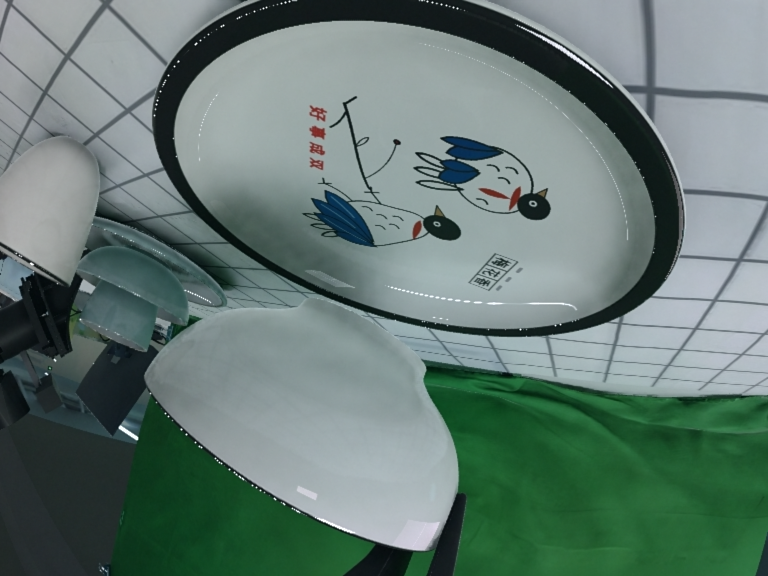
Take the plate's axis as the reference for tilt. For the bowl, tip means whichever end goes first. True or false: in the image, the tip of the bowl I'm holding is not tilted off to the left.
True
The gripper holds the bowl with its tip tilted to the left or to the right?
The tip is tilted to the right.
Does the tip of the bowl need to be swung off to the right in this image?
No.
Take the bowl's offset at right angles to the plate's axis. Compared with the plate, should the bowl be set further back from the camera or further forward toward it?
Further forward
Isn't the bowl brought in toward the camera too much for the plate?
No
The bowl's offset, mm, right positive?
-1.0 mm
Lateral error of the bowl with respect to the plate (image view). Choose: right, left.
Left
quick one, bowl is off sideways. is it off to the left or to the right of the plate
to the left
